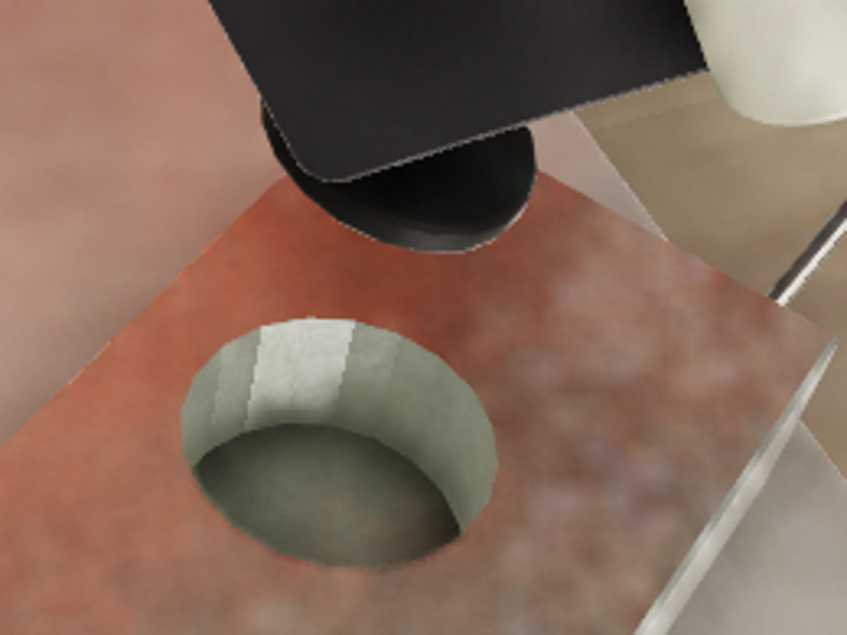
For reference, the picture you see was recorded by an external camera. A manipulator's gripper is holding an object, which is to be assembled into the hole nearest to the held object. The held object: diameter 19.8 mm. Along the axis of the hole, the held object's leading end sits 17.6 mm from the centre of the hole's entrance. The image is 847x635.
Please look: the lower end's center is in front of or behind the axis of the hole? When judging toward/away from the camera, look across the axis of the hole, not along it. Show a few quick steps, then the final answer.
Lower end at (392, 148), hole at (341, 438)
Gap along the axis ≈ 17.6 mm
Pushed straight in, it lands at (353, 319)
Its miss has a component of 118.4 px away from the viewer
Scale that way ≈ 9.97 px/mm
Offset = 118.4 / 9.97 = 11.9 mm
So: behind
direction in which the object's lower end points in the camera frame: [-0.40, 0.51, 0.77]
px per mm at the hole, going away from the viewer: 10.4
